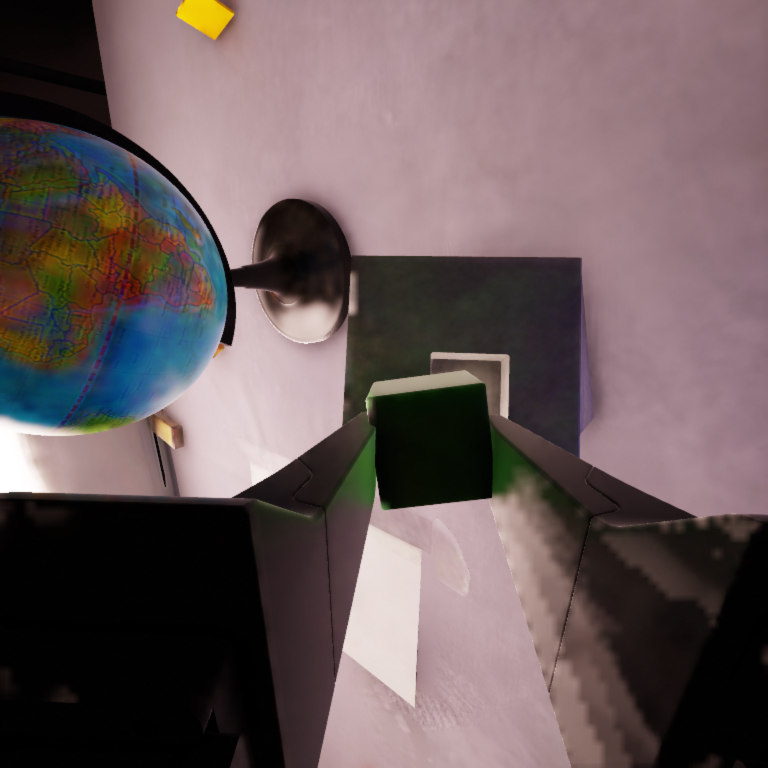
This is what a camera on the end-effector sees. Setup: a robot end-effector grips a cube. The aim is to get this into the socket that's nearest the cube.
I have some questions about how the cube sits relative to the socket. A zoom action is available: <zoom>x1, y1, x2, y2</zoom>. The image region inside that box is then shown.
<zoom>240, 280, 540, 580</zoom>
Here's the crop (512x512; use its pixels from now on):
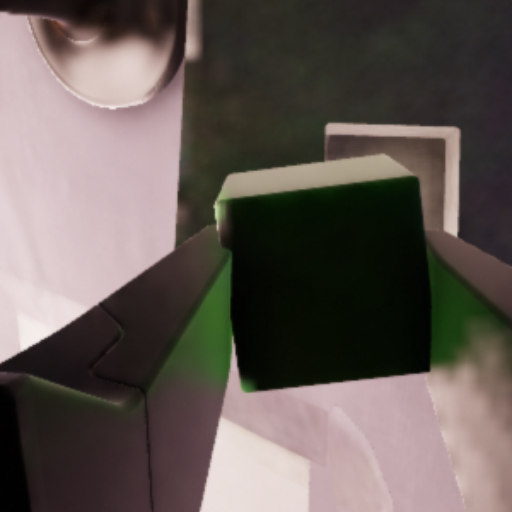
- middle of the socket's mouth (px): (390, 191)
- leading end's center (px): (316, 242)
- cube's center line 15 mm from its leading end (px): (321, 264)
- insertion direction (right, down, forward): [0.09, 0.08, 0.99]
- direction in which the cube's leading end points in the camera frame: [0.04, -0.14, 0.99]

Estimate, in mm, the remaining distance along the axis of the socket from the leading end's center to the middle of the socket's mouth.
Hard to tell from nearly end-on: probably 18 to 35 mm. A side view would settle it.
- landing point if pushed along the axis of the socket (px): (315, 241)

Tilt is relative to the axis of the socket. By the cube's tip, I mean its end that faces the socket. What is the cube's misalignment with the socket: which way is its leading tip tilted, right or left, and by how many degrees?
Left, 3 degrees

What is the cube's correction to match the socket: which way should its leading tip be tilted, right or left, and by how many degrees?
Right, 3 degrees

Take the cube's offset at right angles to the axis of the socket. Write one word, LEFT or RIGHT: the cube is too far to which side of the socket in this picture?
LEFT

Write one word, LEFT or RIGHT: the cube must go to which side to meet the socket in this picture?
RIGHT

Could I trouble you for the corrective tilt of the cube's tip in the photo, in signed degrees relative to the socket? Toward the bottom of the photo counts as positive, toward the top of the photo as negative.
+13°

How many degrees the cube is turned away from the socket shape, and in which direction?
10° counterclockwise

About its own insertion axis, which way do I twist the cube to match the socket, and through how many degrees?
Clockwise, through 10 degrees.

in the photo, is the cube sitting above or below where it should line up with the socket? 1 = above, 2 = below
2

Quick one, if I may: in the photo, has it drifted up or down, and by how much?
Down, 10 mm

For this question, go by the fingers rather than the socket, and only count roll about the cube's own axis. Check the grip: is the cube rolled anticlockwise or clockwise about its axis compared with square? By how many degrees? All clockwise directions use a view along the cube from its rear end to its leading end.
9° anticlockwise
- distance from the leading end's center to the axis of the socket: 19 mm
